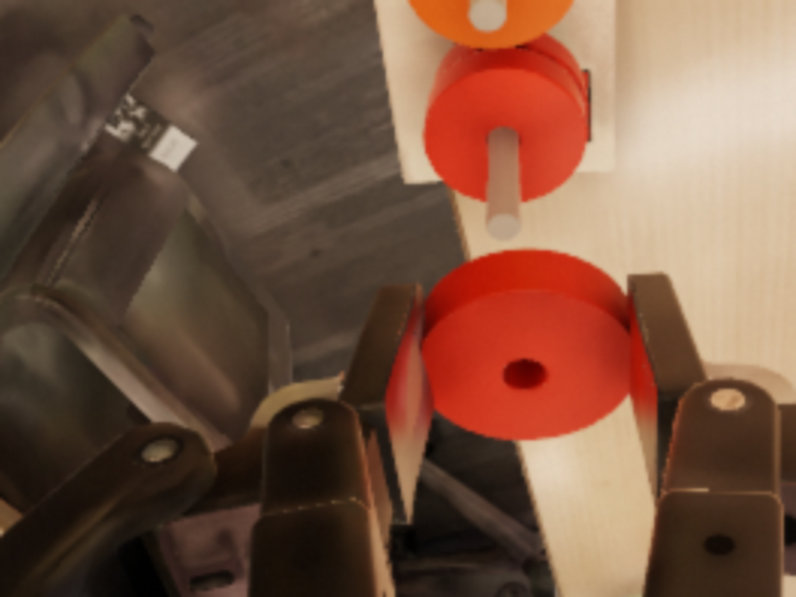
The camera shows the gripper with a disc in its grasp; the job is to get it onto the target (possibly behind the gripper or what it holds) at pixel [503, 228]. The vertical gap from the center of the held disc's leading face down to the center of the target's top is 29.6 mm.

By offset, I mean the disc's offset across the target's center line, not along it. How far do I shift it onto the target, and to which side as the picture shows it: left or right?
4 mm to the left
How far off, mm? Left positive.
-4 mm
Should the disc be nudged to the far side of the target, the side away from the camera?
Yes
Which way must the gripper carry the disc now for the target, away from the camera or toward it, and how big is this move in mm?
Away from the camera, 2 mm.
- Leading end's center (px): (526, 328)
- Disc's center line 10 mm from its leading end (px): (527, 372)
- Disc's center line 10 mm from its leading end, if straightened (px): (528, 372)
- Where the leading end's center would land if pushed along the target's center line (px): (521, 221)
